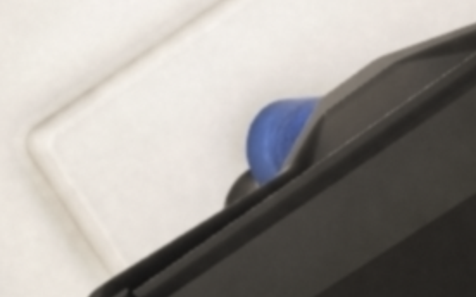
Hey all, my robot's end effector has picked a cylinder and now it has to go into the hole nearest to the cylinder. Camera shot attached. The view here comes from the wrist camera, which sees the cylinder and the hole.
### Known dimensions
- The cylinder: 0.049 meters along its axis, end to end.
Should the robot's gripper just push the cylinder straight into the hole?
No. Shift the cylinder 11 mm toward the bottom of the picture and 1 mm nearer to the camera. Then slide it straight in.
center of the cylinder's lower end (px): [287, 148]
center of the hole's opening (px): [271, 214]
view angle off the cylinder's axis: 25.8°
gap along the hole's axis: 2 mm
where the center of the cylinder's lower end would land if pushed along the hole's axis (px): [282, 148]
